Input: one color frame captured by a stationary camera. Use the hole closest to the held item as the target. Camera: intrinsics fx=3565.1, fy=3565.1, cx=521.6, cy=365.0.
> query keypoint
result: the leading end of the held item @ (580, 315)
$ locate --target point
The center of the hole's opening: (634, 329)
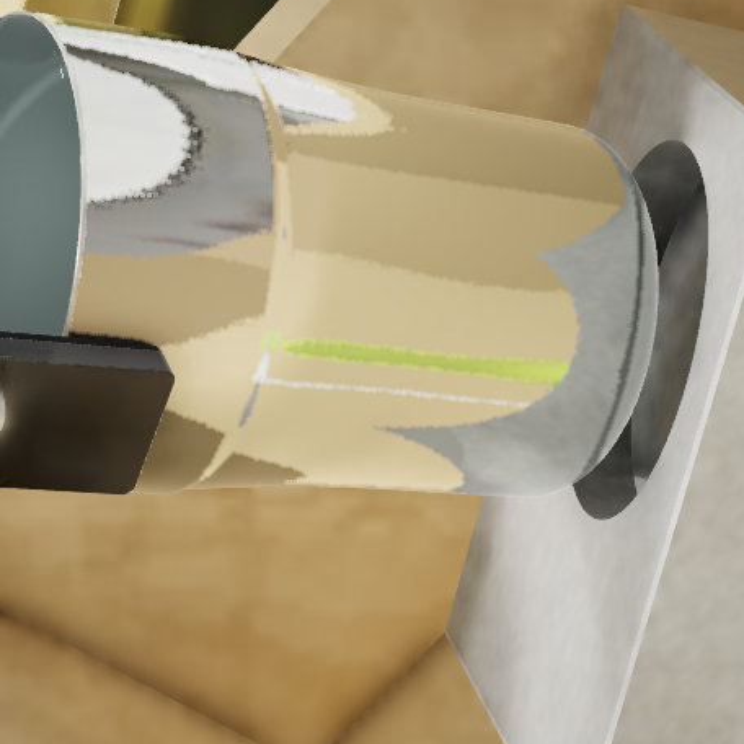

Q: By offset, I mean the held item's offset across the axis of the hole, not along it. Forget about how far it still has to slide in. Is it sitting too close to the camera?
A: No
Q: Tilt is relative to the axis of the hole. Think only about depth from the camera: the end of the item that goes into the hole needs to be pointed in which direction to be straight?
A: Toward the camera
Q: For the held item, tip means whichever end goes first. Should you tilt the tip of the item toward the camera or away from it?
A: toward
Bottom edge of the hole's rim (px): (594, 518)
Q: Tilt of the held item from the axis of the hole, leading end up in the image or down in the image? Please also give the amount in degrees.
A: Up, 4°
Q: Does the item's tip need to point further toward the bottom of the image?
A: Yes
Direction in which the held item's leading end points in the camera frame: [0.87, 0.10, 0.48]
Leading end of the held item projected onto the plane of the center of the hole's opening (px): (619, 323)
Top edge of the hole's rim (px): (673, 139)
